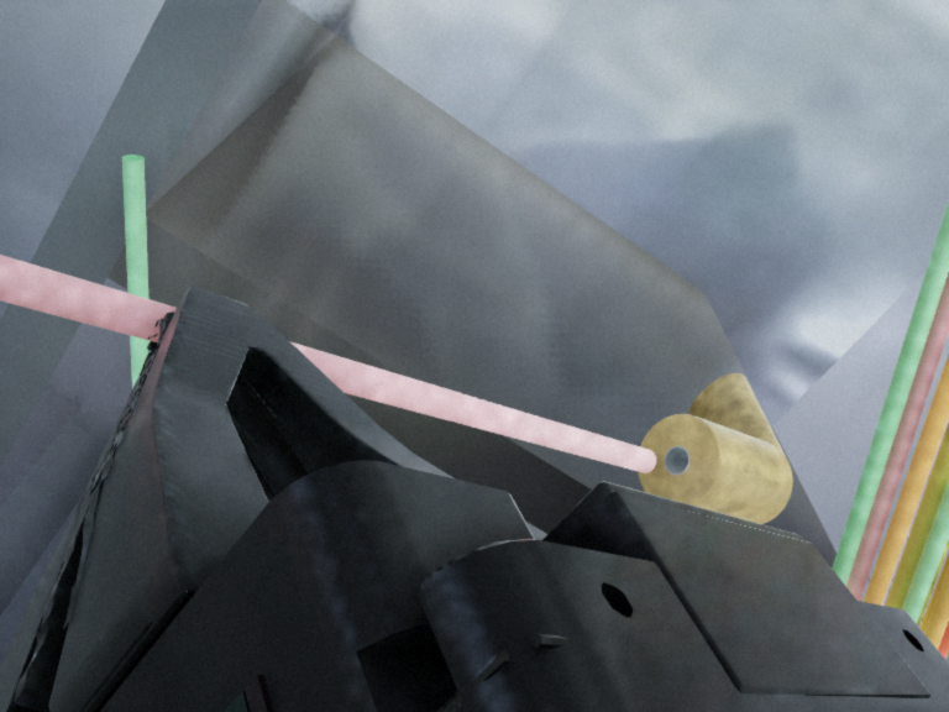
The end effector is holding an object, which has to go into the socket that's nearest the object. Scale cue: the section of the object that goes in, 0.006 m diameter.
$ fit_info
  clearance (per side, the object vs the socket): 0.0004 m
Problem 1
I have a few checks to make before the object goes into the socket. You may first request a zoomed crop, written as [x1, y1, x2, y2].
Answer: [560, 380, 700, 520]
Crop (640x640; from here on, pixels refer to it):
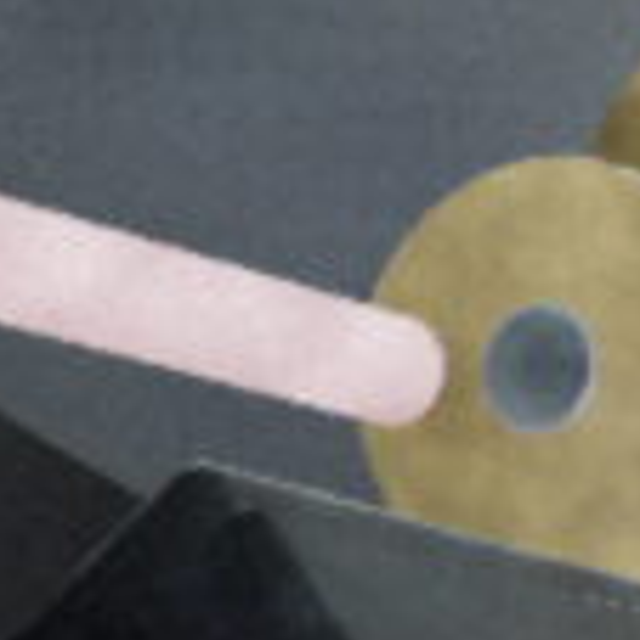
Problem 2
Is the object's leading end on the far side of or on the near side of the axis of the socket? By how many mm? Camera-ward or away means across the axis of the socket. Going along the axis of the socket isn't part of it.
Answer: Far side, 2 mm
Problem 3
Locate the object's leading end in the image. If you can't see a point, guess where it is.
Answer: (396, 371)
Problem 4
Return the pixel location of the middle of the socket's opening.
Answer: (537, 368)
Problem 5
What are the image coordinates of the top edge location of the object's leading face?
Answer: (411, 317)
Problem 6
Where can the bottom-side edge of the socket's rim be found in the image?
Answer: (521, 426)
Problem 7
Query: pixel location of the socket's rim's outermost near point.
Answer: (588, 382)
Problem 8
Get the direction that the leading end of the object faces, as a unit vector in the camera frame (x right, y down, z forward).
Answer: [0.68, 0.24, 0.69]
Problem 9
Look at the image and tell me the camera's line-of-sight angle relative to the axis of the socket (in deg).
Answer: 33°
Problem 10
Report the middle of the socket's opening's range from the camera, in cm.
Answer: 24.6 cm
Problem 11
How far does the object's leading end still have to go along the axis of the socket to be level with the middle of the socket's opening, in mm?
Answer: 11 mm
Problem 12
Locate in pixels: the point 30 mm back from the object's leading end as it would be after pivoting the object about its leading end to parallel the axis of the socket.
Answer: (54, 277)
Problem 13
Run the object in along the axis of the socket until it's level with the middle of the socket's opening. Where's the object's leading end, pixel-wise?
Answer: (502, 400)
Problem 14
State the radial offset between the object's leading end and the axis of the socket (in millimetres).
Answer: 3 mm
